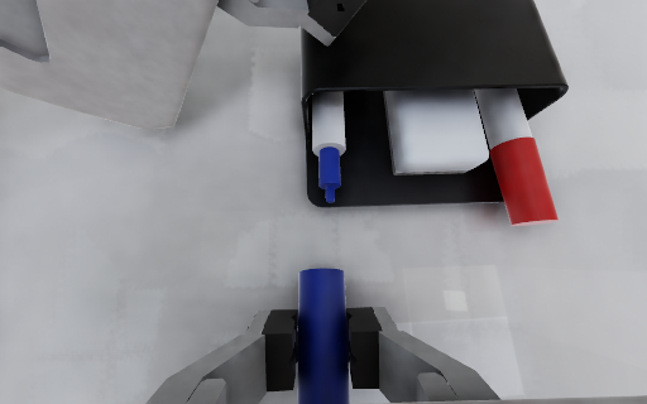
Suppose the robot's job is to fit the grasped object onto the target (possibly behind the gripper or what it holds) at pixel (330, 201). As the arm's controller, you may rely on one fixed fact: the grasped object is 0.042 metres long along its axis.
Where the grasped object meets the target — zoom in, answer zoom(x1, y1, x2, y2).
zoom(160, 120, 410, 370)
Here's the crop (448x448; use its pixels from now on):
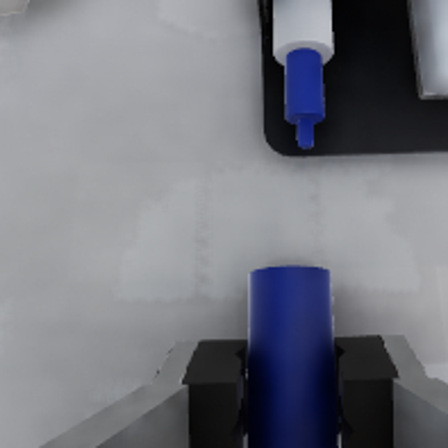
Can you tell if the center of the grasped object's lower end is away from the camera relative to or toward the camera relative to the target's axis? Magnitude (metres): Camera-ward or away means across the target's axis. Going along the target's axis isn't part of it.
Hard to tell from this view: probably between 0.0120 m toward and 0.0010 m toward. A closer look or another angle would help.
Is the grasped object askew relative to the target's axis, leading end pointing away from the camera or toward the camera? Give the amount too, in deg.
Away, 13 degrees
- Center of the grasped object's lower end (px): (290, 274)
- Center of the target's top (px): (305, 147)
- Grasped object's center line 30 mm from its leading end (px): (292, 433)
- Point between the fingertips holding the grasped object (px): (291, 366)
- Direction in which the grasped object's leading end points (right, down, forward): [-0.02, -0.88, 0.47]
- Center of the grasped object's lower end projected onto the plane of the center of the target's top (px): (286, 138)
